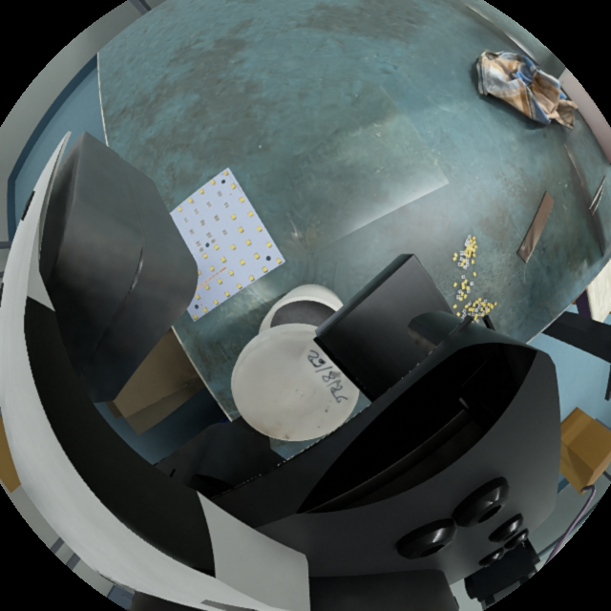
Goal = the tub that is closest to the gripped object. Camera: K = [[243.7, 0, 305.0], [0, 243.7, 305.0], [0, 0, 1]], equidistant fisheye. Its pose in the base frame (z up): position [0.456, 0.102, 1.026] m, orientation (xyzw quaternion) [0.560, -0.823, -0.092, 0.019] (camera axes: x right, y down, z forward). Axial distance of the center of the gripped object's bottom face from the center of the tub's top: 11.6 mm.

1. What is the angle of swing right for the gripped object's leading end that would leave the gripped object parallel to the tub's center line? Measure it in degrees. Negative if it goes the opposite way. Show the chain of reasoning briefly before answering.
Leading end at [295, 379]
10 mm back along its center line: [296, 390]
If it were straight, that would be at [293, 389]
The difference has a component of 3.2 px right
At about 2.08 px/mm, that's 3.2 / 2.08 = 1.5 mm
Its tail end leans asin(1.5 / 10) = 9° that way, so its leading end points left
=> +9
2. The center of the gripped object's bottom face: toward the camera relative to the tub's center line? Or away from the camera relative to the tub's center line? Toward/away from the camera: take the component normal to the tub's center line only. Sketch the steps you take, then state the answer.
Leading end at [295, 379], tub at [305, 345]
Gap along the axis ≈ 11.6 mm
Pushed straight on, it lands at [297, 370]
Its miss has a component of 26.5 px away from the camera
Scale that way ≈ 1.66 px/mm
Offset = 26.5 / 1.66 = 16.0 mm
=> away
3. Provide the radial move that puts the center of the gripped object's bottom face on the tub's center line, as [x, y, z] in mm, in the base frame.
[12.5, -9.9, 0.0]
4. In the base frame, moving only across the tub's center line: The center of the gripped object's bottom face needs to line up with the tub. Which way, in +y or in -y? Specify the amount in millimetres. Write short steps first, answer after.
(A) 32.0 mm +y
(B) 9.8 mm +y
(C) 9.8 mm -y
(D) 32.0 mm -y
Move right ≈ 1.1 mm, along [-0.56, -0.83, 0.00]
Move away from the camera ≈ -15.9 mm, along [-0.83, 0.56, 0.00]
y: 1.1 × -0.83 + -15.9 × 0.56 = -9.8 mm
=> C
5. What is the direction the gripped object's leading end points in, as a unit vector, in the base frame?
[0.11, 0.11, -0.99]
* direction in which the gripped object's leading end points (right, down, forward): [-0.07, -0.23, 0.97]
